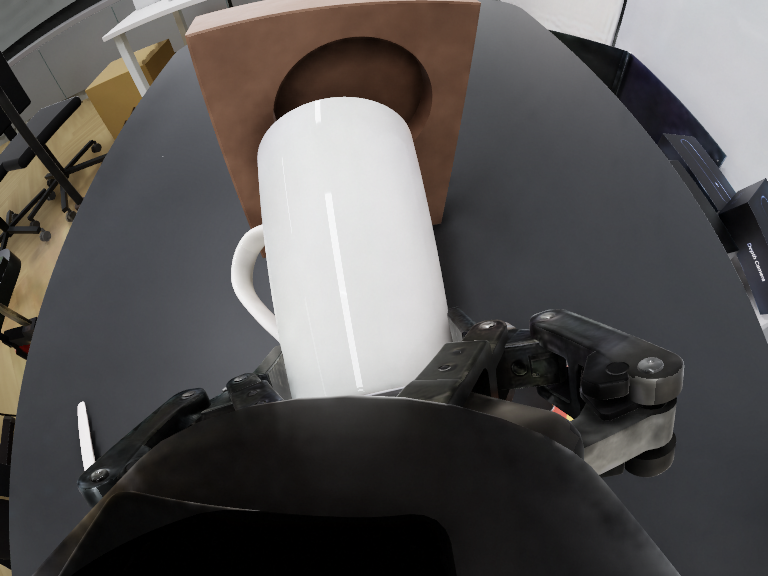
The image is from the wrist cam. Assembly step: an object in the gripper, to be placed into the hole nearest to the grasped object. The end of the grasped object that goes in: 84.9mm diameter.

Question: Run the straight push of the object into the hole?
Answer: No. Swing the object's back end 5° to the right and 10° nearer to the camera, pivoting on its leading end. Shift the object 17.3 mm to the right and 18.2 mm nearer to the camera. Then guide it straight in.

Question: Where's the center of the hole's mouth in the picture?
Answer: (355, 111)

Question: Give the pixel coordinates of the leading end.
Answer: (335, 154)

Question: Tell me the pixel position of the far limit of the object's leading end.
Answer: (352, 195)

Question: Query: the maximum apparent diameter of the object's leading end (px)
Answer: 155 px

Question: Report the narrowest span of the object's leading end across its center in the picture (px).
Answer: 101 px

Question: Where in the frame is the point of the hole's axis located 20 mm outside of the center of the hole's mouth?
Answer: (363, 131)

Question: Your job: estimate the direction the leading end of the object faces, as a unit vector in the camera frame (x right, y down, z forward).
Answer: [-0.18, -0.92, 0.34]

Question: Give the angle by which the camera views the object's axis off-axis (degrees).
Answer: 49°

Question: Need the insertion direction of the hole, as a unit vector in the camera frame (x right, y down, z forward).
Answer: [-0.25, -0.83, 0.50]

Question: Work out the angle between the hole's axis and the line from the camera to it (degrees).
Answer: 33°

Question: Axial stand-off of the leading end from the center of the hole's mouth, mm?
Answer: 8.4 mm

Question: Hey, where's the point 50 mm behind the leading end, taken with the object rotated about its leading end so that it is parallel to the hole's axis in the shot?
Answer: (353, 220)

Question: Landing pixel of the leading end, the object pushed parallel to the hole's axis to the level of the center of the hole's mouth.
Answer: (333, 146)
